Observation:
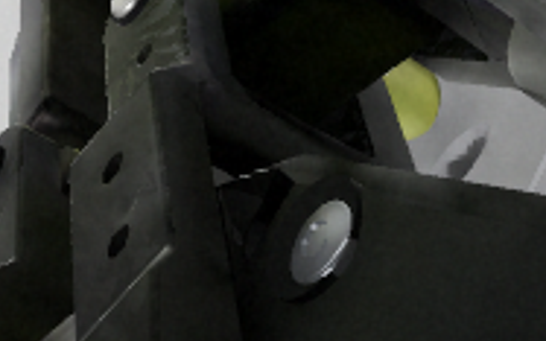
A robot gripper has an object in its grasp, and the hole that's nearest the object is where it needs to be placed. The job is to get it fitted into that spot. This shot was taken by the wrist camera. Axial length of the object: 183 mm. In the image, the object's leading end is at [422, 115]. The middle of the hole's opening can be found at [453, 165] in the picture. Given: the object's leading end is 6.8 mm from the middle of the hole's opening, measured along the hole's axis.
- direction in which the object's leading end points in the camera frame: [0.77, 0.43, 0.48]
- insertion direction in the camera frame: [0.81, 0.43, 0.41]
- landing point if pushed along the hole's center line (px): [460, 136]
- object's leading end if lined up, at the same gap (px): [415, 144]
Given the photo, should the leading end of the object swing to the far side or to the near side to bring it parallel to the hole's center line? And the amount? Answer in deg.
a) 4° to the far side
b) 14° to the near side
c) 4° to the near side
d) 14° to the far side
c
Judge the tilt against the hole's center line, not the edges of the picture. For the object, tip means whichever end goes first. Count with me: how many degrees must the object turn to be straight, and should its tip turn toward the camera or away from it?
4 degrees, toward the camera.
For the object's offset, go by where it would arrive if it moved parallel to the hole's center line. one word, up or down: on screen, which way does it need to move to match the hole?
down
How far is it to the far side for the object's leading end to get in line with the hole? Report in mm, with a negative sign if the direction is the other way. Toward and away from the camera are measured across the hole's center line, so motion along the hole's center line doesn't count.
-2.2
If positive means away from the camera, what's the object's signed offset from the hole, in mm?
+2.2 mm
